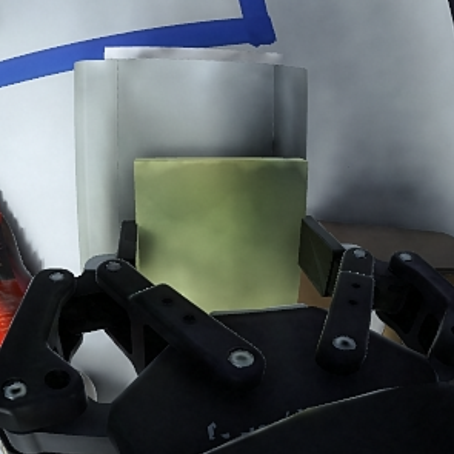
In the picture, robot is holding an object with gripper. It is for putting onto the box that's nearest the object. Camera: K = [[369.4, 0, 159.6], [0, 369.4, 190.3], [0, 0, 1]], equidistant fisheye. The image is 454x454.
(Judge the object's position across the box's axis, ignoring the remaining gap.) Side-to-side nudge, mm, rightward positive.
-11.6 mm
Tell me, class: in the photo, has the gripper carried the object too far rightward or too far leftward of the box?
It has carried it too far rightward.
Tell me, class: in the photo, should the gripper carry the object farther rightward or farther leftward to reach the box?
It should carry it farther leftward.
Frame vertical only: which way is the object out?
Toward the bottom
